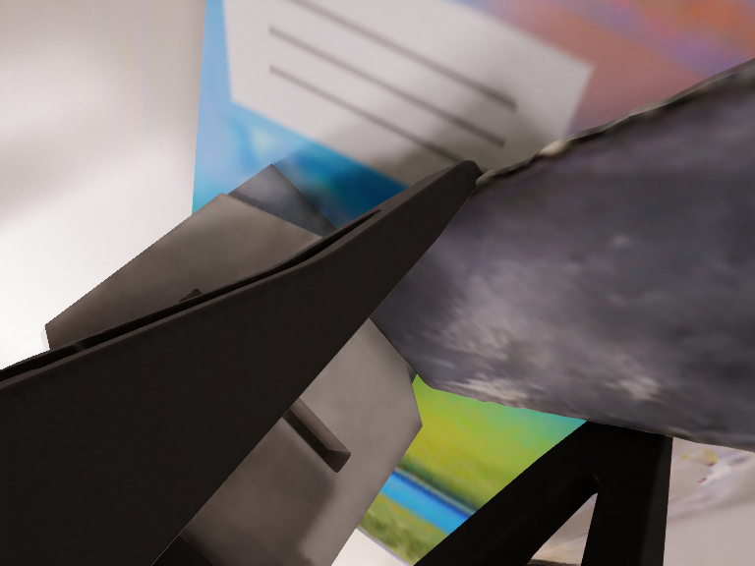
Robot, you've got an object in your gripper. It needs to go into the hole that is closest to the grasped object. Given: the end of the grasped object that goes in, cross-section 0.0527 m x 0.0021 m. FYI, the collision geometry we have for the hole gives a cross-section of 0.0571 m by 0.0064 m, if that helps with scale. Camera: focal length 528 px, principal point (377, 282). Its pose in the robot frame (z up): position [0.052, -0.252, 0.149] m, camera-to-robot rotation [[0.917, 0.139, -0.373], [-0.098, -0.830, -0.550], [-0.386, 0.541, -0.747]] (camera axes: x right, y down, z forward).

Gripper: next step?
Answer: Swing the object's tail end 5 deg toward the top of the picture and 8 deg to the far side, pivoting on its leading end. Move the object 10.6 mm toward the bottom of the picture and 32.8 mm to the near side. Then slide it straight in.

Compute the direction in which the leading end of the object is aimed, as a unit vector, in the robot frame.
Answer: [-0.74, -0.51, -0.43]

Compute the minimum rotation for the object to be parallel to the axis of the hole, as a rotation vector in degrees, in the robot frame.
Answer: [-5, 8, 0]

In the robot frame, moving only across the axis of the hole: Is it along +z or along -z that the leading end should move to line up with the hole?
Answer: +z

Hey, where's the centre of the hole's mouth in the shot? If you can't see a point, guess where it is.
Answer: (269, 384)

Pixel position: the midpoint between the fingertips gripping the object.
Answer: (555, 305)

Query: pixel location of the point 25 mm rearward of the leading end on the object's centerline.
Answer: (425, 320)

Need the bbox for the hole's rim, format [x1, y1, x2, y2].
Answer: [174, 286, 352, 475]

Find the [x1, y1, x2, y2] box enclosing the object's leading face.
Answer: [317, 253, 429, 387]

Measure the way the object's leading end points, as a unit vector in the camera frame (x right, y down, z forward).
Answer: [-0.47, 0.09, 0.88]

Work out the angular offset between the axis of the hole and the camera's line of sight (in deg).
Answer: 23

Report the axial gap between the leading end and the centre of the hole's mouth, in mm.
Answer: 1.1

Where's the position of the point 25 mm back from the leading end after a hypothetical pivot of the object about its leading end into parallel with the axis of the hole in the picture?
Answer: (434, 309)

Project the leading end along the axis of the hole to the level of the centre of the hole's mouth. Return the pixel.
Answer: (373, 323)
